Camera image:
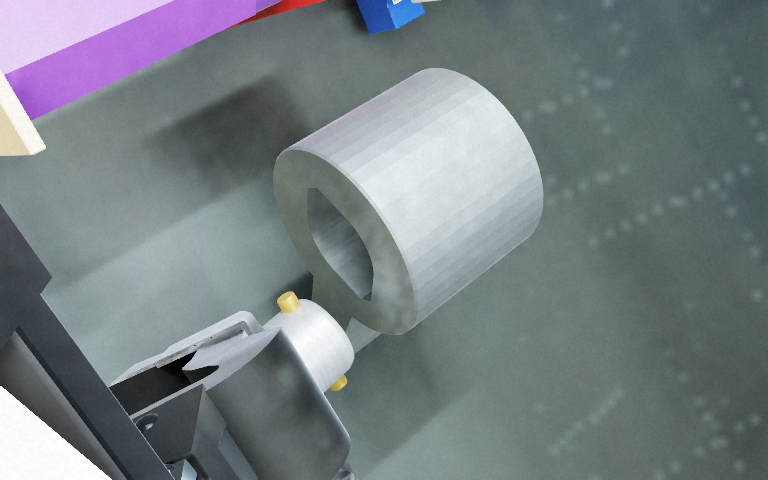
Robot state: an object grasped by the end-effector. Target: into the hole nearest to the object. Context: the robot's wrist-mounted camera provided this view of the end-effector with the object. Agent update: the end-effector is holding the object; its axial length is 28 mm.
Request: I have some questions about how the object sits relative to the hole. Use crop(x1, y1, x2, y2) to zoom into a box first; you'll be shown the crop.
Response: crop(90, 120, 450, 480)
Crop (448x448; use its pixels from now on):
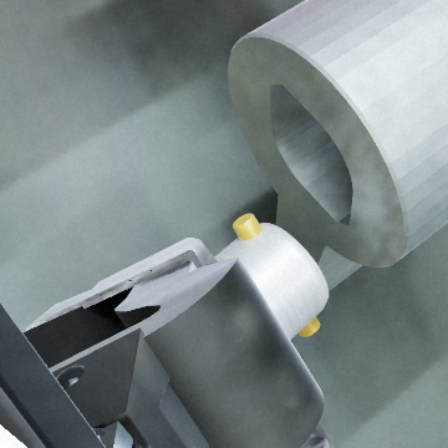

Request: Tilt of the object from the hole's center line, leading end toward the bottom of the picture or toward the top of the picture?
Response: up

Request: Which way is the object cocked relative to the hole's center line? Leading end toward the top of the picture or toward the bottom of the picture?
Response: up

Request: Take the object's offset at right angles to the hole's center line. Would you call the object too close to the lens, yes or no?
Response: No

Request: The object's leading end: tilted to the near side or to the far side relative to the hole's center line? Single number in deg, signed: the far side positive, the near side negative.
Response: 0
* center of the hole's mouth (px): (310, 156)
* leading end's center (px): (293, 262)
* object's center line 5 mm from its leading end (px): (273, 279)
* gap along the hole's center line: 9.1 mm
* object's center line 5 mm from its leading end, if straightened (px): (271, 278)
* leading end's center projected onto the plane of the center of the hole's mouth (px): (331, 234)
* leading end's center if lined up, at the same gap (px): (269, 183)
